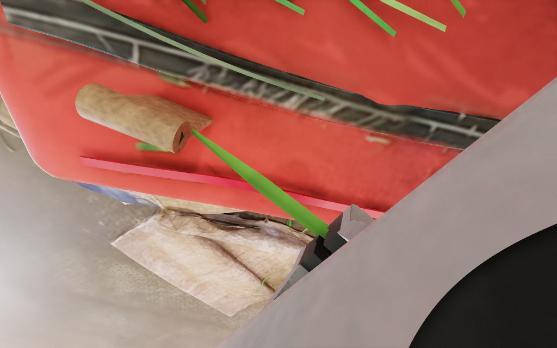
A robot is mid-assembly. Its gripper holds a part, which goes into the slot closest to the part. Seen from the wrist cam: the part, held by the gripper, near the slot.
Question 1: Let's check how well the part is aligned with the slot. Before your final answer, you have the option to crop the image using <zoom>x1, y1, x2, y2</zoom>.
<zoom>160, 80, 260, 180</zoom>
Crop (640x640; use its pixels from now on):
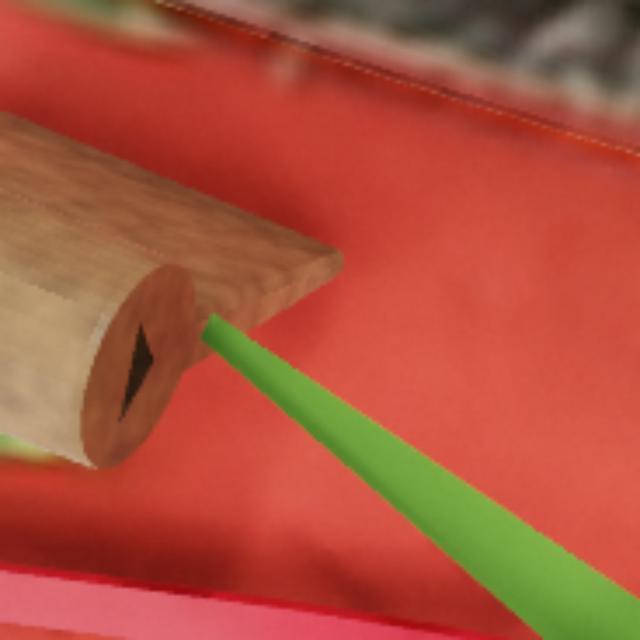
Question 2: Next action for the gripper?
Tilt the part's back end 15° up in the image and 7° away from the camera, pivoting on its leading end. Move the part 4.3 mm down in the image and 1.5 mm away from the camera. Then slide it straight in.
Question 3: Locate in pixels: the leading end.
(208, 325)
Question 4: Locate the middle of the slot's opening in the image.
(141, 367)
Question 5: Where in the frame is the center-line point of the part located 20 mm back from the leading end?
(445, 505)
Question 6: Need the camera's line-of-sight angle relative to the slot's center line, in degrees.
69
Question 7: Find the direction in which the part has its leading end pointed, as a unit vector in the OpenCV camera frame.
[-0.80, -0.61, -0.01]
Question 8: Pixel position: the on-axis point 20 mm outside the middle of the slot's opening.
(422, 479)
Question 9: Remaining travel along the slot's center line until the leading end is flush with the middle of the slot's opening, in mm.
3.5 mm
